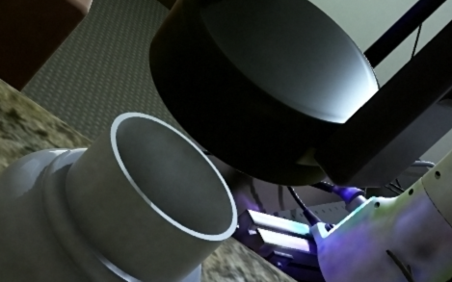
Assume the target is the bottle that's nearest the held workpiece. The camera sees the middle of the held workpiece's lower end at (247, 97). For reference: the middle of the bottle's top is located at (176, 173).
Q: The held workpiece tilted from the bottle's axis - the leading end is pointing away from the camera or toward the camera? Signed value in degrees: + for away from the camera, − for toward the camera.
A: +13.9

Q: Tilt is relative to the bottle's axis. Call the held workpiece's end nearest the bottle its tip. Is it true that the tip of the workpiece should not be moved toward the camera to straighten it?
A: No

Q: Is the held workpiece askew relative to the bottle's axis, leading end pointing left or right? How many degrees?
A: Right, 5.9°

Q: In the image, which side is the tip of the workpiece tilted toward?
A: Right

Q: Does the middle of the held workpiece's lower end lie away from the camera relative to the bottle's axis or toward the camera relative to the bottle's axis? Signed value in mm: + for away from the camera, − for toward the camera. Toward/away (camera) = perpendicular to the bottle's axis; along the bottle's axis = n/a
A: -4.2

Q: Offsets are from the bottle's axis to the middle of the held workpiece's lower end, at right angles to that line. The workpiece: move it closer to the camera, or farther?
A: Farther

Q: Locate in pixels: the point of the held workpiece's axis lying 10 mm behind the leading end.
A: (277, 59)

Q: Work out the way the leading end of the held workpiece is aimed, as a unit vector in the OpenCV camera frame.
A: [-0.52, 0.70, 0.50]

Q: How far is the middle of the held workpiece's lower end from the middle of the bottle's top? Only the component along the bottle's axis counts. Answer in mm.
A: 22.5 mm

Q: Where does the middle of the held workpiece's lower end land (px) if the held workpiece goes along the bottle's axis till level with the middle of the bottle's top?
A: (167, 178)

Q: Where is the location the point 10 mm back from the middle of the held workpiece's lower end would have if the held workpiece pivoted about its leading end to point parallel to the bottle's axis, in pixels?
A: (285, 59)
